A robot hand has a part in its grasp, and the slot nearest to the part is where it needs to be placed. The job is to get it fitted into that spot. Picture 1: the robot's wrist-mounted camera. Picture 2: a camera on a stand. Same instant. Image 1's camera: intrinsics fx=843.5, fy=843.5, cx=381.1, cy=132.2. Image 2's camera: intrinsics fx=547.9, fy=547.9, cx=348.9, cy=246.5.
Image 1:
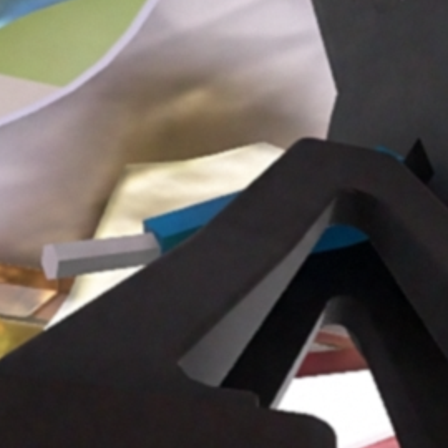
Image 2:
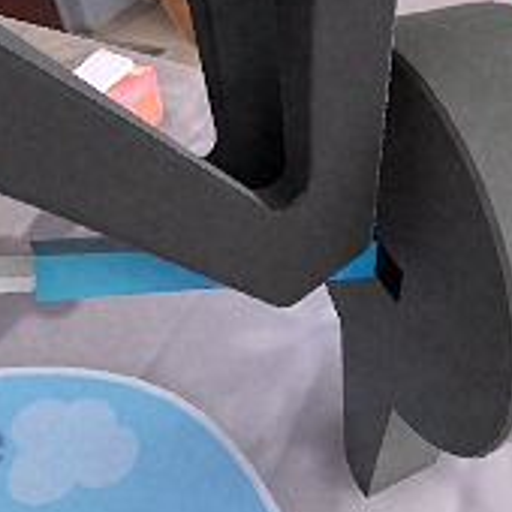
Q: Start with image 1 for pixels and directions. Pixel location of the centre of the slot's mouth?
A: [404, 187]

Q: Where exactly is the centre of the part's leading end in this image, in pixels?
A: [392, 191]

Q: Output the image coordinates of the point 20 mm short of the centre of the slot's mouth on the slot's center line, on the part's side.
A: [285, 181]

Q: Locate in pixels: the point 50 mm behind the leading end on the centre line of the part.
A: [69, 268]

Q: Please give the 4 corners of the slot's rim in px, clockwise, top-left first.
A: [419, 136], [434, 173], [390, 236], [377, 199]

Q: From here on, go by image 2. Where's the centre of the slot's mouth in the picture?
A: [373, 252]

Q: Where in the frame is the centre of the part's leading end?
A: [350, 246]

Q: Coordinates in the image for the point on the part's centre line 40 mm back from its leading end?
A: [28, 268]

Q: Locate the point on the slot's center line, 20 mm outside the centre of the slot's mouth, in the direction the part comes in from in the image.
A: [242, 298]

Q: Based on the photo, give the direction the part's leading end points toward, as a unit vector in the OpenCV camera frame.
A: [0.86, -0.06, 0.50]

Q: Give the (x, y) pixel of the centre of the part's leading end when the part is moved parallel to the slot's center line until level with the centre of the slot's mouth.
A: [370, 240]

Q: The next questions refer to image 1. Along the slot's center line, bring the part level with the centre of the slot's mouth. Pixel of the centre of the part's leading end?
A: [410, 191]

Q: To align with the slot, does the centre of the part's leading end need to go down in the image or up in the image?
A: up

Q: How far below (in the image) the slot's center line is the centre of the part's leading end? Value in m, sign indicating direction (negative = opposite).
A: 0.0007

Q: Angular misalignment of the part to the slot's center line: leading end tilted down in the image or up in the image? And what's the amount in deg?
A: up, 12°

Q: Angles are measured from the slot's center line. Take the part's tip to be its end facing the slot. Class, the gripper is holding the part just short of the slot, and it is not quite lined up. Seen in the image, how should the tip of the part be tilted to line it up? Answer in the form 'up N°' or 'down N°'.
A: down 12°

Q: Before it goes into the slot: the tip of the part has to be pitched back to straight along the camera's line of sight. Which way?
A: Toward the lens

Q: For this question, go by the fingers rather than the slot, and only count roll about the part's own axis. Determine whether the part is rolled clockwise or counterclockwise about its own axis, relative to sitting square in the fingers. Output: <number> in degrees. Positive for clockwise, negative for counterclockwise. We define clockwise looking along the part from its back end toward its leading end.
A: -12

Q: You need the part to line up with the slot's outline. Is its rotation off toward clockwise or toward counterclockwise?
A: It's off toward counterclockwise.

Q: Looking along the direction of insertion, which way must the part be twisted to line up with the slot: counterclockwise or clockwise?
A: clockwise

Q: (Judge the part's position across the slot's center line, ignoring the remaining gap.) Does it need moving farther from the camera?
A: Yes.

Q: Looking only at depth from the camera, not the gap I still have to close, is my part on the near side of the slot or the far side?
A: It's on the near side.

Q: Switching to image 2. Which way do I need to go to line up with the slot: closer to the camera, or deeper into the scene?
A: Deeper into the scene.

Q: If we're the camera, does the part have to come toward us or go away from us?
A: away from us

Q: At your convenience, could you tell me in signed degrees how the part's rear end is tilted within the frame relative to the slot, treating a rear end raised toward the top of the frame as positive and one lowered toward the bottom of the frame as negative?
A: +13°
